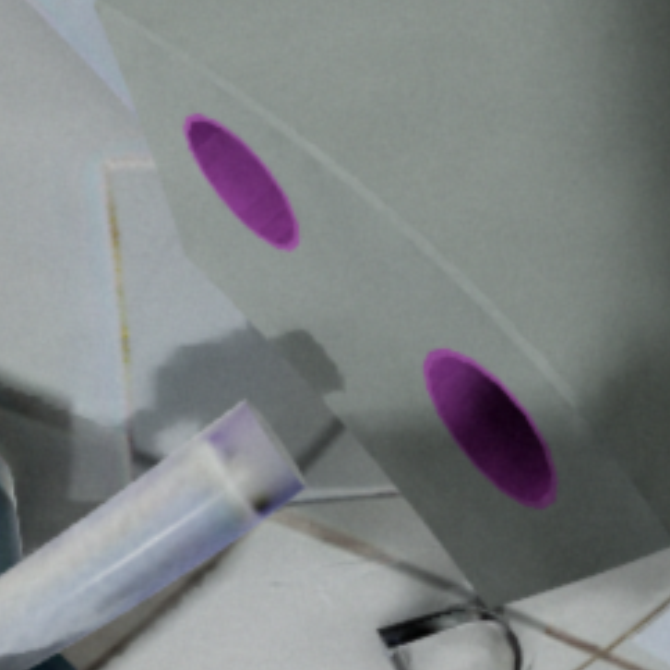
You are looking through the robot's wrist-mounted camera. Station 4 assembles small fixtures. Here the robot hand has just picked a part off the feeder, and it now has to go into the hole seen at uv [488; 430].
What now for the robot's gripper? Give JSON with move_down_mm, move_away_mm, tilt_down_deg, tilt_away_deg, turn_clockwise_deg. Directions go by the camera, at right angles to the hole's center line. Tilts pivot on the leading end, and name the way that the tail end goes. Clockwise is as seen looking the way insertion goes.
{"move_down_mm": 9.6, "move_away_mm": -3.3, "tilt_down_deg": 4, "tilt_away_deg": -14, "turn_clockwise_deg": 0}
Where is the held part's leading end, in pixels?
(276, 442)
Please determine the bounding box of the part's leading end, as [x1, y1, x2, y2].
[245, 398, 307, 487]
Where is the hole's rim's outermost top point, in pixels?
(432, 360)
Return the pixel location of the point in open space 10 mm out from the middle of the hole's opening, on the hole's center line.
(387, 526)
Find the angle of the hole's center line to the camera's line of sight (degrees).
67
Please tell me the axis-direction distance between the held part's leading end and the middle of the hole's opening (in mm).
12.0
